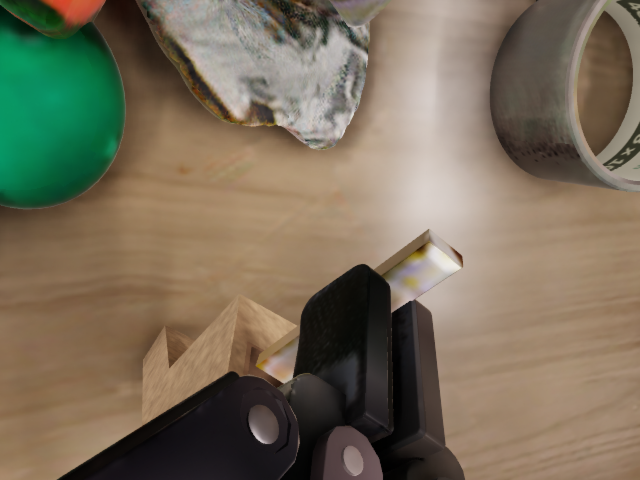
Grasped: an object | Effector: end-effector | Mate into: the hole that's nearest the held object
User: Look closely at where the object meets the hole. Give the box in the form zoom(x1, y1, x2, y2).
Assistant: zoom(220, 300, 350, 430)
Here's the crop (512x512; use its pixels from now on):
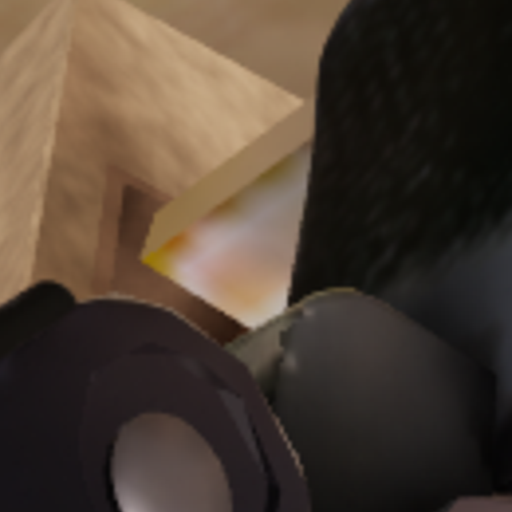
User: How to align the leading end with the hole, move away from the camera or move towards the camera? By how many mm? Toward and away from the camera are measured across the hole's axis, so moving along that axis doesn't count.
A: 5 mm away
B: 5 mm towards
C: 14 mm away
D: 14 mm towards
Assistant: A
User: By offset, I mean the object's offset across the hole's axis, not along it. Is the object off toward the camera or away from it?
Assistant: toward
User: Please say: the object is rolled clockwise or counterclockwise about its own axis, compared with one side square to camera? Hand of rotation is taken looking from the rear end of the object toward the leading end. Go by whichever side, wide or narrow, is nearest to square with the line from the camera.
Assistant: counterclockwise
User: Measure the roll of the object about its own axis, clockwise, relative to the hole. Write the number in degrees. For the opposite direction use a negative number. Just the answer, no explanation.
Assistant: 8.7
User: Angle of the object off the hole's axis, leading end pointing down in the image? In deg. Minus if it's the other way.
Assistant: -5.0
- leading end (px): (202, 277)
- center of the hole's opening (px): (211, 284)
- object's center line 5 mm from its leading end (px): (250, 243)
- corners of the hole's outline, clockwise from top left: (124, 181), (303, 274), (299, 389), (109, 296)
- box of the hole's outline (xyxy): [109, 181, 303, 389]
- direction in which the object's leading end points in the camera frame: [-0.65, 0.56, 0.51]
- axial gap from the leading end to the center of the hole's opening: 4 mm
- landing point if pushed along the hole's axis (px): (170, 306)
